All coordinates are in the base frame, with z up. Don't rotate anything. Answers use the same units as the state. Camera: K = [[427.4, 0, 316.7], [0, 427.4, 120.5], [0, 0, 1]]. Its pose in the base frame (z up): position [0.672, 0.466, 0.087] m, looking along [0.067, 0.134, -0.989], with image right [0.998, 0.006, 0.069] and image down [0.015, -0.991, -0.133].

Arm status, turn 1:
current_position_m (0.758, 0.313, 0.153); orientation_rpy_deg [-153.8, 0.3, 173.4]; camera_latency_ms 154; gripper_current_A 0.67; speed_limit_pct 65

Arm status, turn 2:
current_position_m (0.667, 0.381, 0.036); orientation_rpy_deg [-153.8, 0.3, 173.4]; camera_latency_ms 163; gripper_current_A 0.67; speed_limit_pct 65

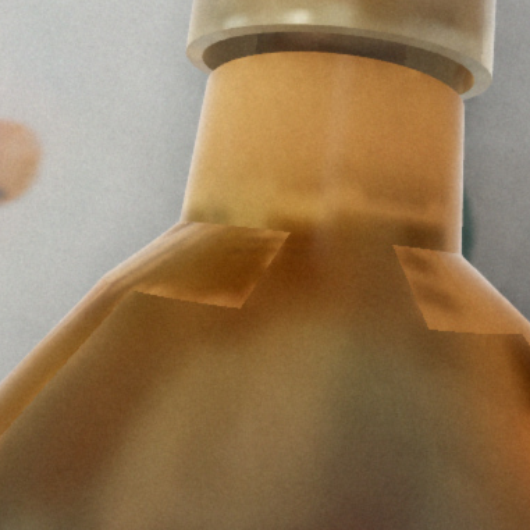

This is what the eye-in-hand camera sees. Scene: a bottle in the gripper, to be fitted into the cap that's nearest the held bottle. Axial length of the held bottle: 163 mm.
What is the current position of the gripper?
(0.667, 0.381, 0.036)

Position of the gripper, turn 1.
(0.758, 0.313, 0.153)
